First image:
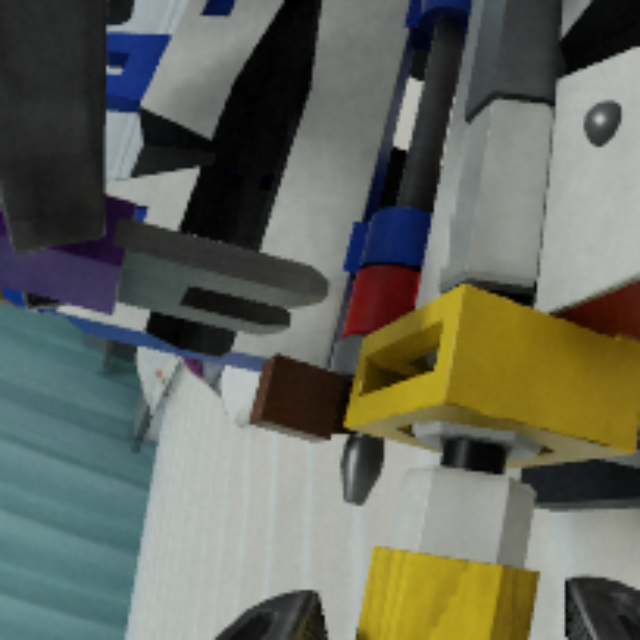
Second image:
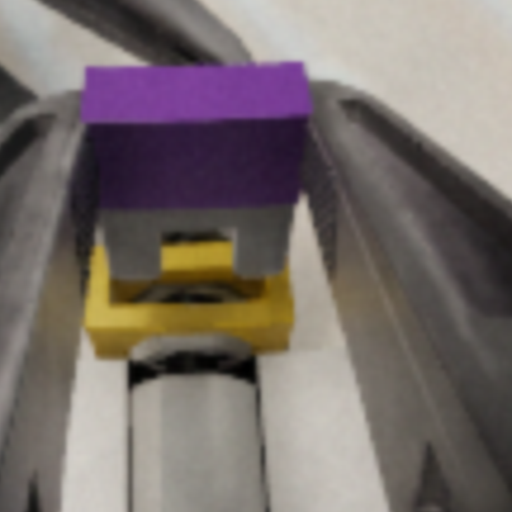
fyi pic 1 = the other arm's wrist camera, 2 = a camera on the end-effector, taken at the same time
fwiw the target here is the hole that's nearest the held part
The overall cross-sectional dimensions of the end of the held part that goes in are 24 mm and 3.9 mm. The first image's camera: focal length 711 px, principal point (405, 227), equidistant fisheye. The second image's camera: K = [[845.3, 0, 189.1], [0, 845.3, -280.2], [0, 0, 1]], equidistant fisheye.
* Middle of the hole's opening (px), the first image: (396, 362)
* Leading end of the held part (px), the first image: (304, 309)
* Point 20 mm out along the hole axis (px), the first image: (257, 316)
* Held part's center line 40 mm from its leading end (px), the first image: (9, 235)
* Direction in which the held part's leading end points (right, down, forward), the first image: [0.90, 0.25, 0.35]
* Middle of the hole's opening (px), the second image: (188, 286)
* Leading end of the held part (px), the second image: (197, 274)
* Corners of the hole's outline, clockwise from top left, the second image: (109, 270), (266, 264), (270, 300), (108, 305)
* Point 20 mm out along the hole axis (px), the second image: (185, 237)
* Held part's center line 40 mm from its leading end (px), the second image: (196, 105)
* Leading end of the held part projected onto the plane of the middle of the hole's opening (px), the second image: (198, 305)
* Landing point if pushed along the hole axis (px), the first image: (396, 340)
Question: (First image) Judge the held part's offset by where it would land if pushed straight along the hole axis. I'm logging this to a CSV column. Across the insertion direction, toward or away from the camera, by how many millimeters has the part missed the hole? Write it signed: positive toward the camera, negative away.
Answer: -2.5
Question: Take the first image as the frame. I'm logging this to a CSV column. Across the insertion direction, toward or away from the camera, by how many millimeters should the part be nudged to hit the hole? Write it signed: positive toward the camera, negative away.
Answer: 2.5
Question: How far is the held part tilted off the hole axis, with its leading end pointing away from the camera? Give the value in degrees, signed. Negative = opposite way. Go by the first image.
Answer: 1
